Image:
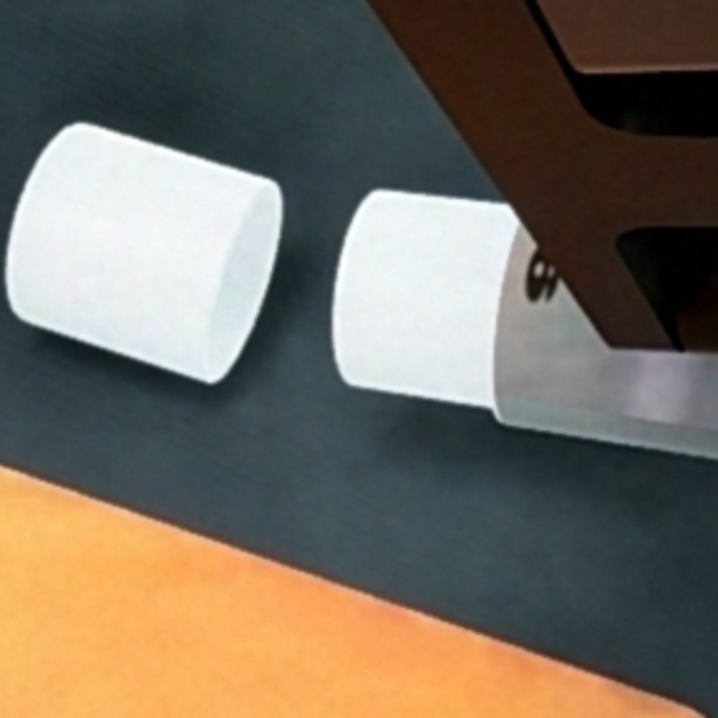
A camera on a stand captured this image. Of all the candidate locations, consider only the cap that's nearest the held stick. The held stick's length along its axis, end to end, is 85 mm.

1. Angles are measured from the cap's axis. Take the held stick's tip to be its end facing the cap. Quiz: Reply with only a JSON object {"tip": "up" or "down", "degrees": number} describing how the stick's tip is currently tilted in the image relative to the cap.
{"tip": "down", "degrees": 9}
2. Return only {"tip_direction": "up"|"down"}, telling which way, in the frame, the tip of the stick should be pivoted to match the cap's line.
{"tip_direction": "up"}
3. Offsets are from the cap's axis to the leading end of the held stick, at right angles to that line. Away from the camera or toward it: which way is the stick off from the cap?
toward
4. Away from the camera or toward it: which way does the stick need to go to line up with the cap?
away
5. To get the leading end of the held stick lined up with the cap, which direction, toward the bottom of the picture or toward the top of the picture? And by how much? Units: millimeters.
3.5 mm down
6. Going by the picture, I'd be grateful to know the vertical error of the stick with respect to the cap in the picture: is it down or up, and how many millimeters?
Up, 3.5 mm
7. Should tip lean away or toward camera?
toward
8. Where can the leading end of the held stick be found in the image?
(366, 288)
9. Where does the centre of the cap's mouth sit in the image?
(243, 283)
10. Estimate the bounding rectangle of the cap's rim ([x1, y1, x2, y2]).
[208, 195, 277, 370]
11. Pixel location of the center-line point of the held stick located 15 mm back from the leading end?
(508, 307)
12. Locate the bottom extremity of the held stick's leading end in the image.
(351, 385)
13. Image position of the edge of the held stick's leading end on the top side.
(382, 191)
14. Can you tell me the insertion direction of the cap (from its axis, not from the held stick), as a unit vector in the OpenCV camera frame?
[-0.93, -0.32, 0.20]
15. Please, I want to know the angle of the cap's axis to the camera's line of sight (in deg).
76
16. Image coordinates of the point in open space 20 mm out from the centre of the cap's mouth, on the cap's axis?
(412, 337)
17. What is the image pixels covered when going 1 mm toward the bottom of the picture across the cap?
9.0
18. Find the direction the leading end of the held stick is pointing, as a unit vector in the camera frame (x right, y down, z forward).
[-0.92, -0.16, 0.36]
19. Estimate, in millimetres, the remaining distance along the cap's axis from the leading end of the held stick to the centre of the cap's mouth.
15.5 mm
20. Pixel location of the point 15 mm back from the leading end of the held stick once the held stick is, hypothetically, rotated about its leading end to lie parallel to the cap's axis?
(505, 332)
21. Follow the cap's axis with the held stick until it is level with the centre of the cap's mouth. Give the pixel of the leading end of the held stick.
(228, 244)
